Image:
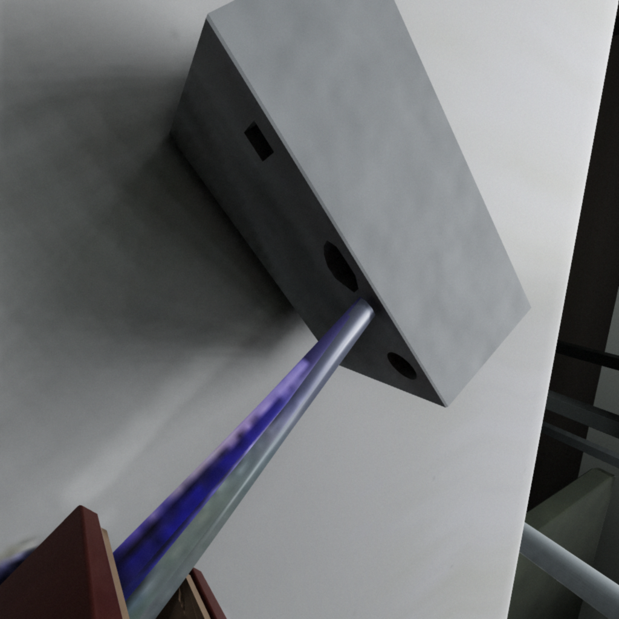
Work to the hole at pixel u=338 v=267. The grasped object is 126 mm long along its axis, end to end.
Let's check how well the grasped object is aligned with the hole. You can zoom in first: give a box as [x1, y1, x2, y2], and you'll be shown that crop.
[220, 200, 440, 420]
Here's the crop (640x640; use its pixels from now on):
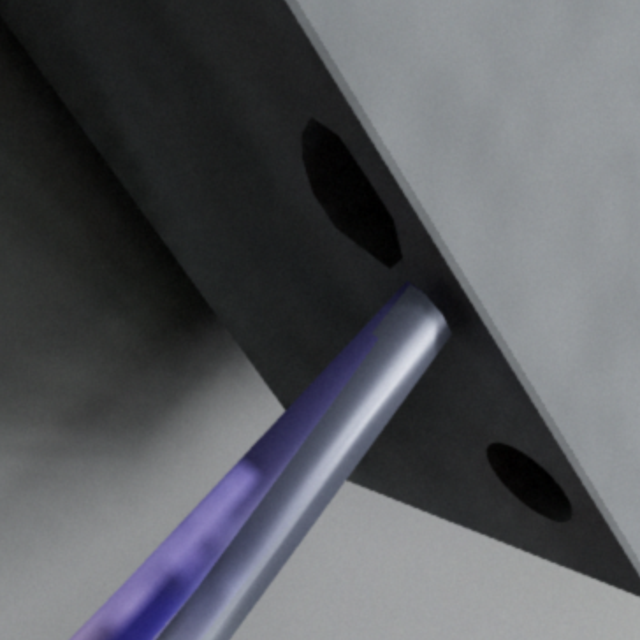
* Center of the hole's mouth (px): (345, 196)
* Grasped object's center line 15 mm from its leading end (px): (296, 465)
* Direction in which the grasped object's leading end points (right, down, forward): [0.64, -0.70, 0.31]
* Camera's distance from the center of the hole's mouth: 8.0 cm
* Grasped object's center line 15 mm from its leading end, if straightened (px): (281, 450)
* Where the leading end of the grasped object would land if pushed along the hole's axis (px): (439, 299)
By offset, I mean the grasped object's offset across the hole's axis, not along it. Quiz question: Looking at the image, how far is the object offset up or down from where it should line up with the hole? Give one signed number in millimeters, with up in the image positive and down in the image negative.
-10 mm
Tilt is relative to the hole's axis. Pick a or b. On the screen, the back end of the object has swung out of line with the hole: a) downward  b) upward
a
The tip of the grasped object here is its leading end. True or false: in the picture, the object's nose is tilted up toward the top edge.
True
